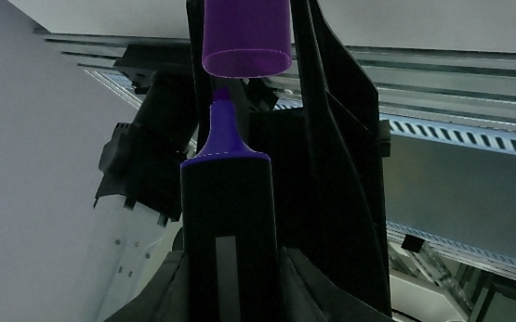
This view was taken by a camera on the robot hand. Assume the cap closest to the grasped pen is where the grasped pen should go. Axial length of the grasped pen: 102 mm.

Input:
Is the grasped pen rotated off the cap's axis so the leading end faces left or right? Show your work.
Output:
Leading end at (221, 87)
50 mm back along its center line: (230, 239)
If it were straight, that would be at (218, 240)
The difference has a component of 11.9 px right
At about 3.41 px/mm, that's 11.9 / 3.41 = 3.5 mm
Its rear end leans asin(3.5 / 50) = 4° that way, so its leading end points left
=> Left
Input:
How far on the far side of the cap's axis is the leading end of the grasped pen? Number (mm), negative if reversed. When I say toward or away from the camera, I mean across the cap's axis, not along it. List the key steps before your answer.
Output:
Leading end at (221, 87), cap at (246, 64)
Gap along the axis ≈ 2.2 mm
Pushed straight in, it lands at (221, 81)
Its miss has a component of 17.3 px away from the camera
Scale that way ≈ 1.7 px/mm
Offset = 17.3 / 1.7 = 10.2 mm
=> 10.2
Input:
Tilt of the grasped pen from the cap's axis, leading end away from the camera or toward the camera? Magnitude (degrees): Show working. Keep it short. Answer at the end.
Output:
If it were straight, the grasped pen would be seen about 61° from end-on
It's seen about 60° from end-on
Its rear end leans 61 - 60 = 1° toward the camera, so its leading end points away from the camera
=> Away, 1 degree
